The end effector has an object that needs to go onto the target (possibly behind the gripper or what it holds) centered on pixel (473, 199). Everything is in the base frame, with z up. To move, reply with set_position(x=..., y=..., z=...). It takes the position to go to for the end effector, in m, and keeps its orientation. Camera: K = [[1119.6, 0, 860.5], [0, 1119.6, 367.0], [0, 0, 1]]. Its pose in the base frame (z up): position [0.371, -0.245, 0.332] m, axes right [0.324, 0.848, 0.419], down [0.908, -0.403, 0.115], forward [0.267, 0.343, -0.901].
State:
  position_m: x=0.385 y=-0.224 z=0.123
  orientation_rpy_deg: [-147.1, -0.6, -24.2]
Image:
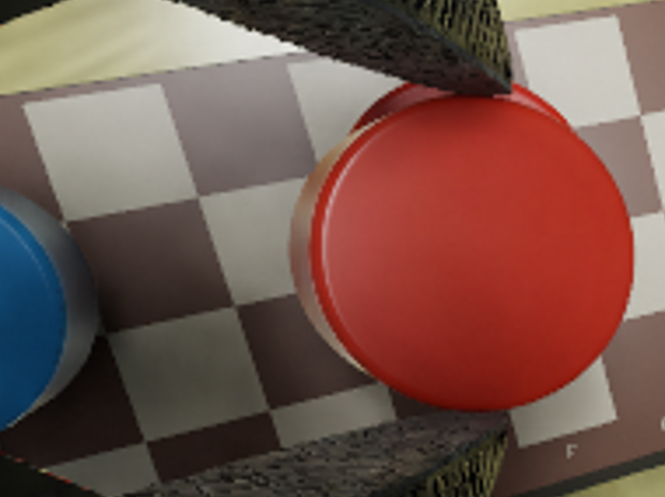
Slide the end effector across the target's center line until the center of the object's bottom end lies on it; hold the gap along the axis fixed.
set_position(x=0.378, y=-0.212, z=0.123)
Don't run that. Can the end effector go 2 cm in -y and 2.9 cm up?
set_position(x=0.385, y=-0.244, z=0.152)
